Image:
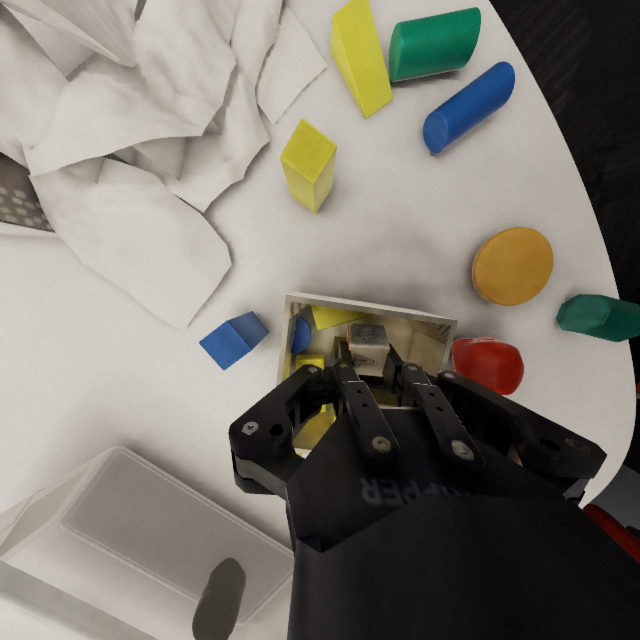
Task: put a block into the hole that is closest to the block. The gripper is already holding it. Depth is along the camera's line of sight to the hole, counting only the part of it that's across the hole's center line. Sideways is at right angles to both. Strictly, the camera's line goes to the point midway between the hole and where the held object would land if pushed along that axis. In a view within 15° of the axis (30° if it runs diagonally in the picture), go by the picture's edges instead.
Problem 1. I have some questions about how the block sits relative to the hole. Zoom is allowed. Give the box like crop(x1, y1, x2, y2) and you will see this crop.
crop(330, 320, 430, 420)
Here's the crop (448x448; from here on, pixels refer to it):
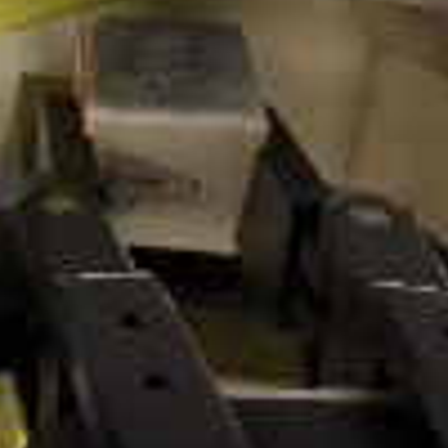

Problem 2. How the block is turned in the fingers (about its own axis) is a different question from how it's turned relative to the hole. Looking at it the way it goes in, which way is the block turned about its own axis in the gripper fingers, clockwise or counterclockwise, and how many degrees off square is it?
3° clockwise

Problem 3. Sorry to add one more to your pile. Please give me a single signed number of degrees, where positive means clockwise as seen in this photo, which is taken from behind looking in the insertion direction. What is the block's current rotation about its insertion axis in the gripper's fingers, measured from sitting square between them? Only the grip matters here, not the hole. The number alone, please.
3

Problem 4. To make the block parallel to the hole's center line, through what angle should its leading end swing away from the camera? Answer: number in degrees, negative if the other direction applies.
7

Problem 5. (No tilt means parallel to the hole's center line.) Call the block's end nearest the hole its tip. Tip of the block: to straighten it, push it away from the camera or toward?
Away

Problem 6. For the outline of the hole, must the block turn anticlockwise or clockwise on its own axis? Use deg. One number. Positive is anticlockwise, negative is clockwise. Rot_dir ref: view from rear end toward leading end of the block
3

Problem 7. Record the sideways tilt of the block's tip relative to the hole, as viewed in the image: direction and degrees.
Right, 9°

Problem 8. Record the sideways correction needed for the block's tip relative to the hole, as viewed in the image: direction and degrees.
Left, 9°

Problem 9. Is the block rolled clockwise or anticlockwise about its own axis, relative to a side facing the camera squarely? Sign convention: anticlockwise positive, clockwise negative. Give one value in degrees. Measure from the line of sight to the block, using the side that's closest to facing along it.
11

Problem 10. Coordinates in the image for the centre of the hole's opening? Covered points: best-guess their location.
(141, 206)

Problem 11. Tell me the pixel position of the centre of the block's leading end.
(145, 189)

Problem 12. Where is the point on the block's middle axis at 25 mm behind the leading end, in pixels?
(164, 85)

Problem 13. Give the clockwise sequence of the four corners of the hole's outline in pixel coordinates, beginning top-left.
(56, 130), (211, 148), (237, 293), (60, 274)

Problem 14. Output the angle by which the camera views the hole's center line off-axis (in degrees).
38 degrees

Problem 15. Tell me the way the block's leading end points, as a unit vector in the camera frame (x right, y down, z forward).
[-0.02, 0.84, 0.54]

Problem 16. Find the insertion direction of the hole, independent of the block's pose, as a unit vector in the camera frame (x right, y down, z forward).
[-0.10, 0.73, 0.68]

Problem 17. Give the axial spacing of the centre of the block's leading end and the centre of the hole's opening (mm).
5 mm

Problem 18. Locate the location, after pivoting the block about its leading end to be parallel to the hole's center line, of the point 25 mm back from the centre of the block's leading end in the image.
(181, 104)

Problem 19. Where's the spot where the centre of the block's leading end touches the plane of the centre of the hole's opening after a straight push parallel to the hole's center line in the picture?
(139, 204)
